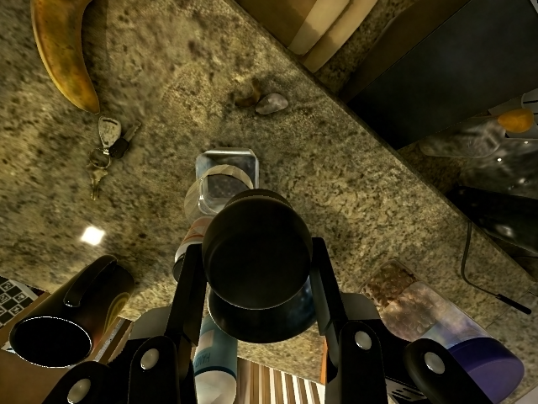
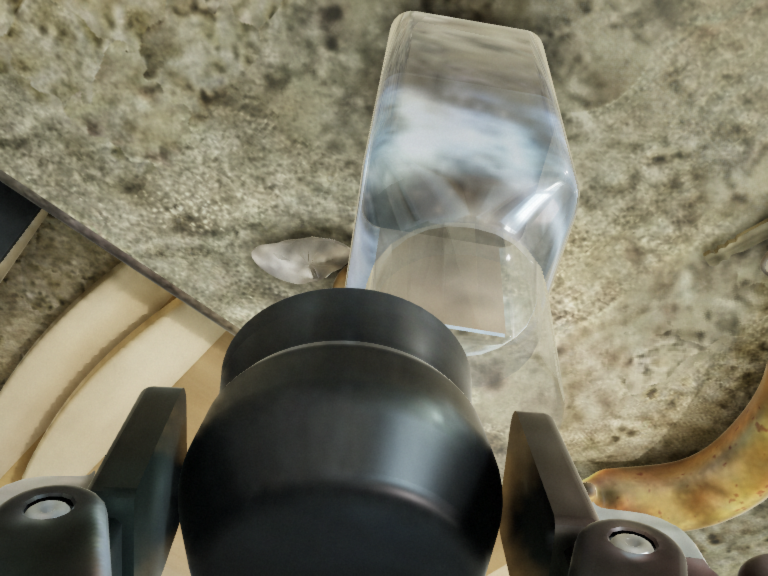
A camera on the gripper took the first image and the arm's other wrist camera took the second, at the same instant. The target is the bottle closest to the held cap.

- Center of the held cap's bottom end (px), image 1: (258, 225)
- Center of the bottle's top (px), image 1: (220, 209)
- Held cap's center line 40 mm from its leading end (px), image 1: (257, 267)
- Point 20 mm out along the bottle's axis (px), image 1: (216, 222)
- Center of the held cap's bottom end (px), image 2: (346, 387)
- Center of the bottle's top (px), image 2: (455, 416)
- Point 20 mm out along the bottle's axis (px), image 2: (455, 493)
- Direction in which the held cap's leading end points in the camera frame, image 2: [0.00, -0.59, 0.81]
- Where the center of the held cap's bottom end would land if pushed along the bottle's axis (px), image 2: (350, 367)
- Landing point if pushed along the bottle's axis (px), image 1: (257, 222)

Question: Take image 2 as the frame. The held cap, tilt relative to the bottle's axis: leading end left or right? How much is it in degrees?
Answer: Left, 4°

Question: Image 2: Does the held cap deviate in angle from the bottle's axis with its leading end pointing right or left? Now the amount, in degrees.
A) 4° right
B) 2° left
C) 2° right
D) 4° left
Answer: D

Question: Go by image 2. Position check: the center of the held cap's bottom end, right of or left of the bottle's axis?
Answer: Left

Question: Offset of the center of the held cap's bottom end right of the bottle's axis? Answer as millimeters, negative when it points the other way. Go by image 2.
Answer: -21.8

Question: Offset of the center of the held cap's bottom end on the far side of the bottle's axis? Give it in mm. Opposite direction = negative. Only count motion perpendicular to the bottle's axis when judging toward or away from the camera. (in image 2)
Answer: -11.1

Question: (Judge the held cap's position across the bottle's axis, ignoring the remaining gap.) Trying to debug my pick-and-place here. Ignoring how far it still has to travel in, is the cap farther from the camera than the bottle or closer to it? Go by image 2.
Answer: Closer

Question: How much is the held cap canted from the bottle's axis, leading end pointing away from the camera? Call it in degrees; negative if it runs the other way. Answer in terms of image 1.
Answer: 0
